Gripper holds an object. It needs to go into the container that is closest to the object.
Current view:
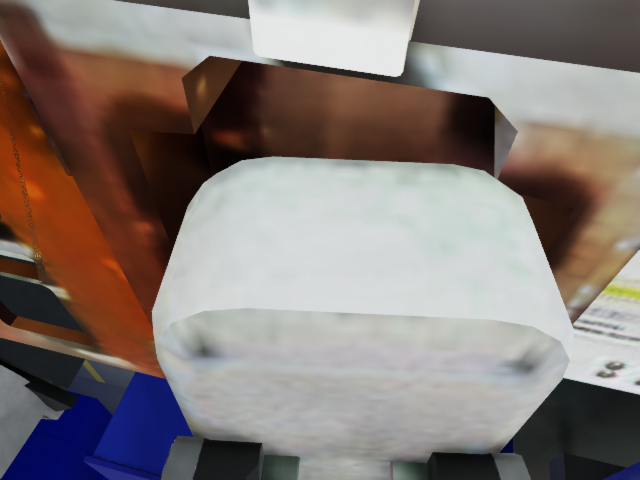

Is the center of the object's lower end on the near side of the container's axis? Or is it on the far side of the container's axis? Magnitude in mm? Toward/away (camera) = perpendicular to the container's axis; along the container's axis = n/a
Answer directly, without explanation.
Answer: near side, 1 mm

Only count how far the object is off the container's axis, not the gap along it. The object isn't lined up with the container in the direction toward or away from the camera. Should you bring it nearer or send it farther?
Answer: Farther

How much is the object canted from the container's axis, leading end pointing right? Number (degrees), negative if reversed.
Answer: -11

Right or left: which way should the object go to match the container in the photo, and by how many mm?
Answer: Left, 6 mm

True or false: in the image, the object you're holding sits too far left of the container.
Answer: False

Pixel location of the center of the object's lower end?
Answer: (346, 300)

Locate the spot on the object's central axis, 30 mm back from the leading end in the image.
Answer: (346, 445)

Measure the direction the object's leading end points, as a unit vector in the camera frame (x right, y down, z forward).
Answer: [0.04, -0.73, 0.68]

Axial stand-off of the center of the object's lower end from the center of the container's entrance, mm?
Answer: 17 mm

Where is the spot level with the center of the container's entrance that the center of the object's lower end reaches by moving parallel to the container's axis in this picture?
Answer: (361, 239)

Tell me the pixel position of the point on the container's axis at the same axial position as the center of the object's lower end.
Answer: (317, 296)
